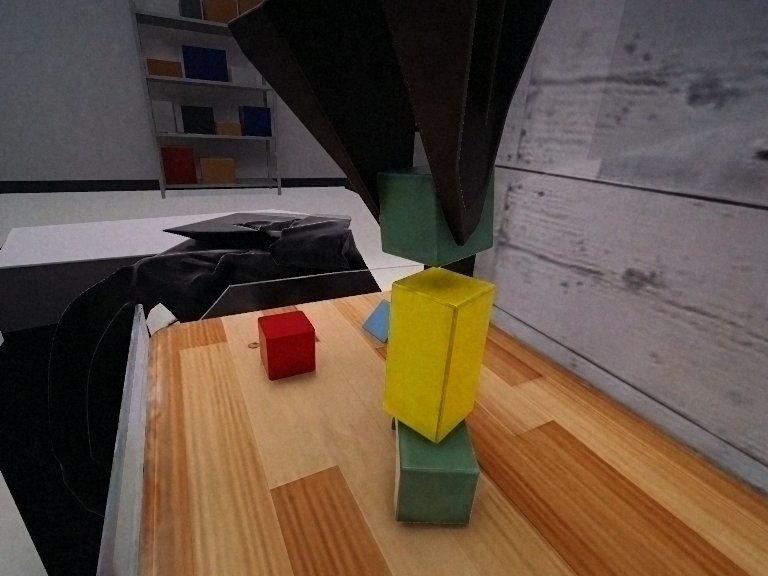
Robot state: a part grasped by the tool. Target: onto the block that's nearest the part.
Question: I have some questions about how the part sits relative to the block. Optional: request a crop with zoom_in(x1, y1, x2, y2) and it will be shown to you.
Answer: zoom_in(340, 190, 530, 380)
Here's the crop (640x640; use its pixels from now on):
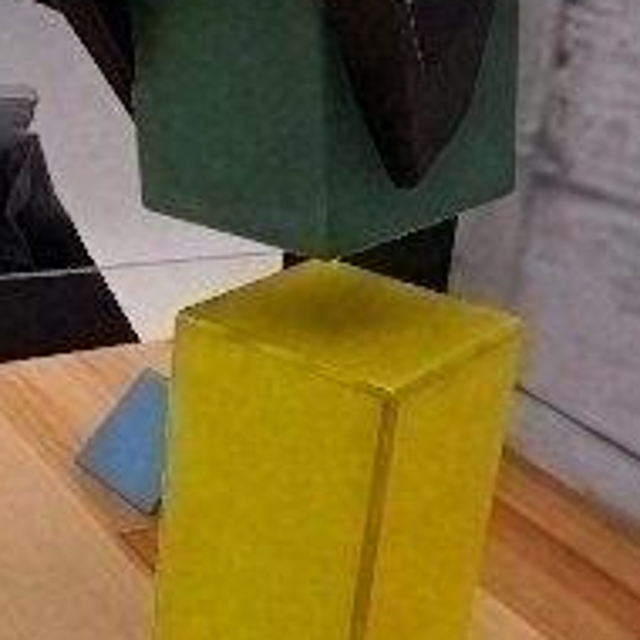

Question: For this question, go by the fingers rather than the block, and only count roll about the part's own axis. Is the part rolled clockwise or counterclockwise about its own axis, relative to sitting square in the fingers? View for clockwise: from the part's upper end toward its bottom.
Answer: Clockwise

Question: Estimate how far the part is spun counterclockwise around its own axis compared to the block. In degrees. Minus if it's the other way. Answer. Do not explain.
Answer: -10

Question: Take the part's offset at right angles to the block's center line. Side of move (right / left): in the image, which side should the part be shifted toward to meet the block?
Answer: Right

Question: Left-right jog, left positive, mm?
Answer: -4.3 mm

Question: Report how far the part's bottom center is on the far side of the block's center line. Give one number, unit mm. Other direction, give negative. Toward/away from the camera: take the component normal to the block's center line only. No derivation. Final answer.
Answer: 1.1

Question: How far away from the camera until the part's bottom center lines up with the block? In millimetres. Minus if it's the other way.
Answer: -1.1

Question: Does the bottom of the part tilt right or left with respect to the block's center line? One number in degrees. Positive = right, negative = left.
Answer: 8

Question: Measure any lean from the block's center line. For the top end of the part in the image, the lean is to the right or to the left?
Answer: left

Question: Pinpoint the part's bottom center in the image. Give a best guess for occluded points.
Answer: x=324, y=204

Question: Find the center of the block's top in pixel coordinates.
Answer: x=351, y=312

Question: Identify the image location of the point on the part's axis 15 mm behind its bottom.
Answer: x=321, y=66

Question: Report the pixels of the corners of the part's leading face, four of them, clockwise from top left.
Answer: x=137, y=212, x=322, y=156, x=520, y=196, x=327, y=267

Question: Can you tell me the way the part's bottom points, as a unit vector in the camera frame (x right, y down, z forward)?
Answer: [0.08, 0.93, 0.37]

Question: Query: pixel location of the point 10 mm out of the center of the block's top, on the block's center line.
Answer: x=362, y=227

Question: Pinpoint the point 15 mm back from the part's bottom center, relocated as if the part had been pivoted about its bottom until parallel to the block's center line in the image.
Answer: x=340, y=67

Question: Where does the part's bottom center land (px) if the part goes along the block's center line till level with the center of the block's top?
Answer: x=313, y=305
